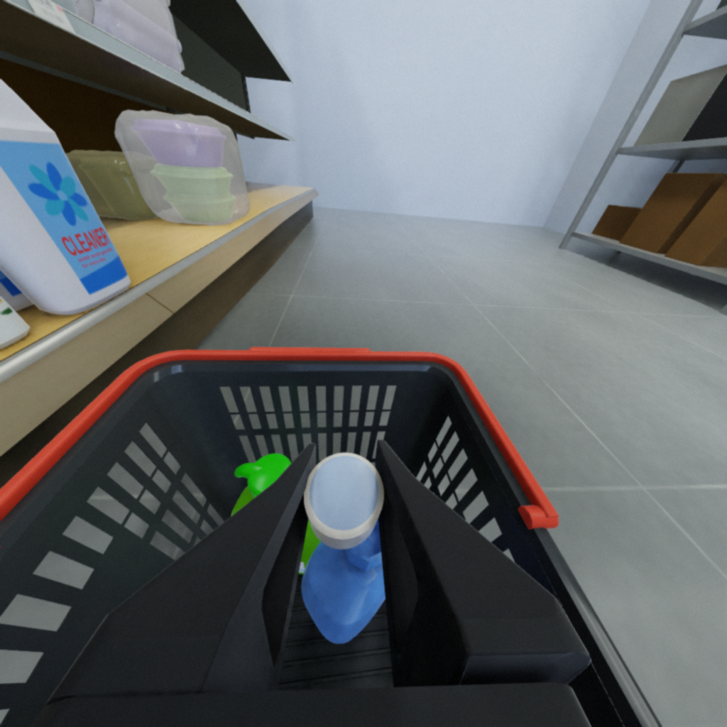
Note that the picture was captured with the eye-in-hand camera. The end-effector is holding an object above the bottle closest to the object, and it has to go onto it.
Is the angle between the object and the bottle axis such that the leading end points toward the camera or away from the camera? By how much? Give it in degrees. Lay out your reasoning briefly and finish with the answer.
Leading end at (343, 506)
20 mm back along its center line: (344, 490)
If it were straight, that would be at (345, 485)
The difference has a component of 5.2 px toward the camera
At about 2.76 px/mm, that's 5.2 / 2.76 = 1.9 mm
Its tail end leans asin(1.9 / 20) = 5° that way, so its leading end points away from the camera
Answer: Away, 5°
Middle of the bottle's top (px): (368, 530)
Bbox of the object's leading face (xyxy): [308, 472, 378, 549]
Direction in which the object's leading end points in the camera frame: [-0.07, 0.72, 0.69]
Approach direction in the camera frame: [-0.07, 0.78, 0.62]
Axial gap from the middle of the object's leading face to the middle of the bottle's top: 24.9 mm
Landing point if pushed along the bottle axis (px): (342, 527)
